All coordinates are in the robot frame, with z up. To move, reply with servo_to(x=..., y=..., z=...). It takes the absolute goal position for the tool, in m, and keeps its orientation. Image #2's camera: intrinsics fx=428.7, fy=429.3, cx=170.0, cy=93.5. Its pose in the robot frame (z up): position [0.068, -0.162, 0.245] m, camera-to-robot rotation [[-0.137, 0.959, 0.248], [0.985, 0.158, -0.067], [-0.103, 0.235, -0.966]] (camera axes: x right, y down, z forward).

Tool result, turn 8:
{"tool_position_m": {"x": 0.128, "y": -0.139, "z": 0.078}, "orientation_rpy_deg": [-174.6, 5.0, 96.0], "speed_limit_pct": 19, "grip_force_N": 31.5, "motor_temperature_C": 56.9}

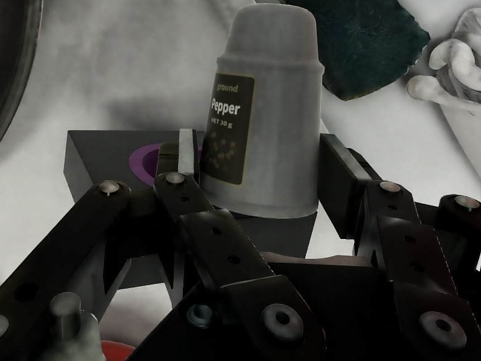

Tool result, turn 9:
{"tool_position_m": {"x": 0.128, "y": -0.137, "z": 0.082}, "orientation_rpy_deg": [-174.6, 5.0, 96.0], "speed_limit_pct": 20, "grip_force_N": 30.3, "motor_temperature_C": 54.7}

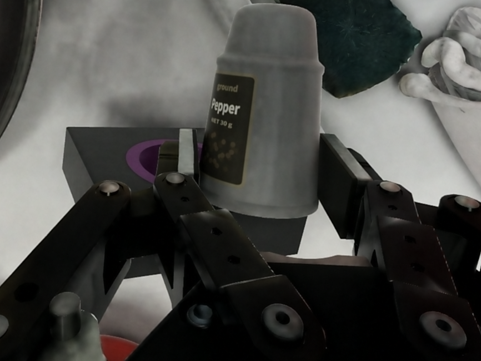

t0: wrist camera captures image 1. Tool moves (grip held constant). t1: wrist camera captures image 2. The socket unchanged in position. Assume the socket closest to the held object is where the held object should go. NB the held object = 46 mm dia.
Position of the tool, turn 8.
{"x": 0.128, "y": -0.139, "z": 0.078}
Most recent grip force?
30.3 N
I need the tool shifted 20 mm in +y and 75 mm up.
servo_to(x=0.128, y=-0.117, z=0.157)
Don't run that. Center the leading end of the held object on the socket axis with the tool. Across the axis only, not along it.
servo_to(x=0.127, y=-0.163, z=0.050)
